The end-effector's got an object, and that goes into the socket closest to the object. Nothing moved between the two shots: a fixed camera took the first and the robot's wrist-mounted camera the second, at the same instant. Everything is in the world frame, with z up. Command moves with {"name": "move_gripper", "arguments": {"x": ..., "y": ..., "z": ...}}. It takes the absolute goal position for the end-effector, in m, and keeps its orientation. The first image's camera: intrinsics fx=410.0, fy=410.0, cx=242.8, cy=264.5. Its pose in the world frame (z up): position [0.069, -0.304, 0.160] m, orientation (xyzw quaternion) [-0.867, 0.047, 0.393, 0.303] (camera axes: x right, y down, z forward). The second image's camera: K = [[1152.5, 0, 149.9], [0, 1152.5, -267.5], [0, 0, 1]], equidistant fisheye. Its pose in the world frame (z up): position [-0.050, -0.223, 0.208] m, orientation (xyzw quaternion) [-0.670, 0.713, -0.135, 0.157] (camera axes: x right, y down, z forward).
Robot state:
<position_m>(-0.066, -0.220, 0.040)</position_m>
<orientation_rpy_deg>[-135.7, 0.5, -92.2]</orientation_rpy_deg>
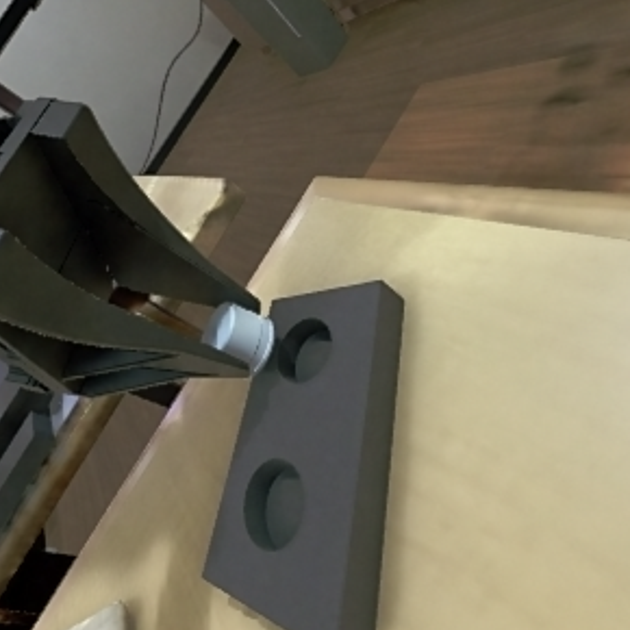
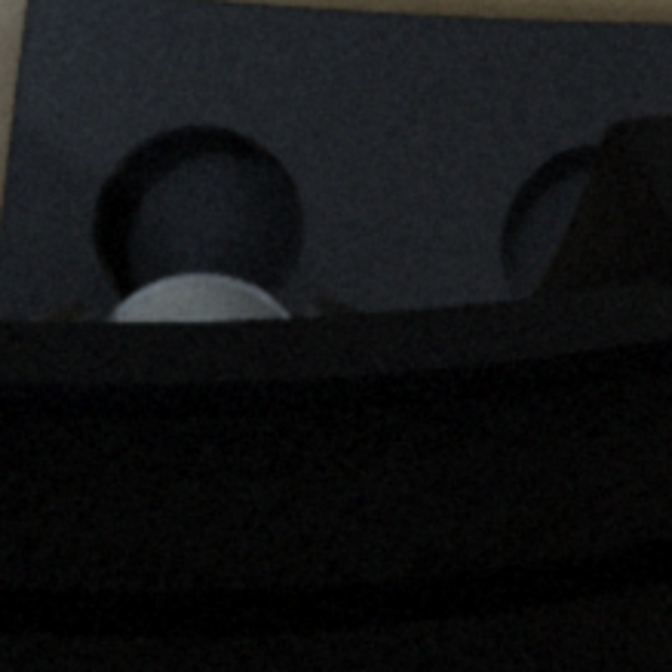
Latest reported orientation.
[-135.7, 0.5, -92.2]

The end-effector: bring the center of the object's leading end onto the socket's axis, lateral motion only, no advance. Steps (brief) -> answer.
Now at (-0.066, -0.220, 0.040)
Move by (0.022, -0.001, 0.000)
x: -0.066 + 0.022 = -0.044
y: -0.220 - 0.001 = -0.221
z: 0.040 + 0.000 = 0.040
=> {"name": "move_gripper", "arguments": {"x": -0.044, "y": -0.221, "z": 0.040}}
